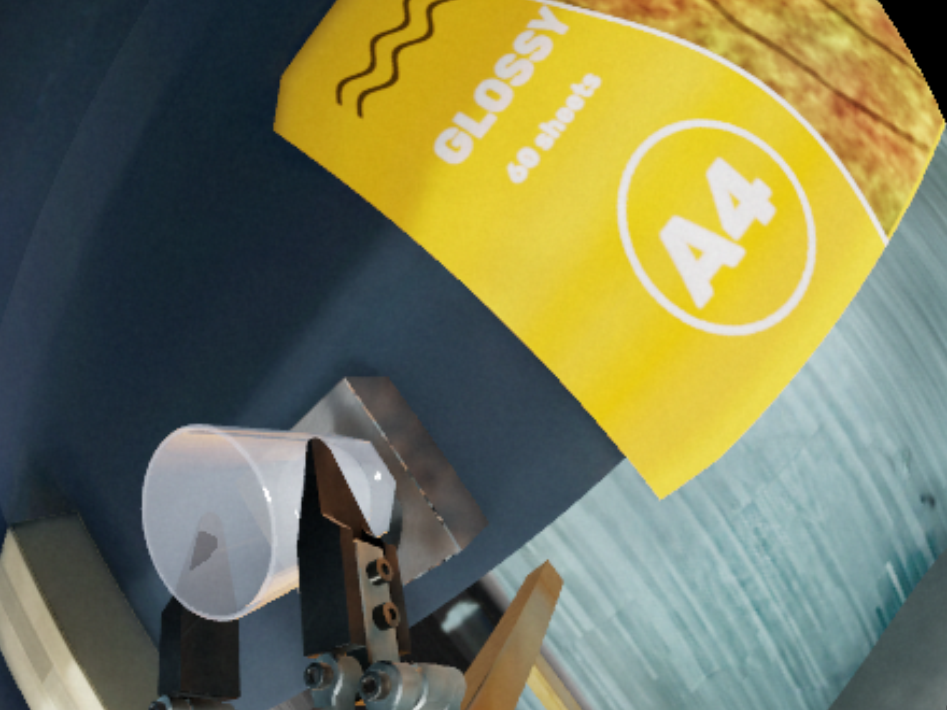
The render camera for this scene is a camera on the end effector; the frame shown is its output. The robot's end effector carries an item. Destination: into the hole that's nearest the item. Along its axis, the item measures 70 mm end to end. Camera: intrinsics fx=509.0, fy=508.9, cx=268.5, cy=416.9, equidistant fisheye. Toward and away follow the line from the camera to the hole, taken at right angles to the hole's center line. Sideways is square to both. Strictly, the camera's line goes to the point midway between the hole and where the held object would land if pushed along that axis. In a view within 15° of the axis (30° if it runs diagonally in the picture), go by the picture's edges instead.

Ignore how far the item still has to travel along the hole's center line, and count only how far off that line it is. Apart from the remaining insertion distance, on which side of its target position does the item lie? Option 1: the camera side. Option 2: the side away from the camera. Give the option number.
1
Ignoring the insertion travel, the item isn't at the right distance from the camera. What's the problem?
It's too close to the camera.
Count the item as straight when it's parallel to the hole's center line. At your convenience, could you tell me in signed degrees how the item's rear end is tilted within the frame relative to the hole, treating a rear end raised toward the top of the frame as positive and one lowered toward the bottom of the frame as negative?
+4°
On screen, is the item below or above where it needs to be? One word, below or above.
above
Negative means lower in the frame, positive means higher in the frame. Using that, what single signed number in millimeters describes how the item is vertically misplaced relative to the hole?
+8.9 mm
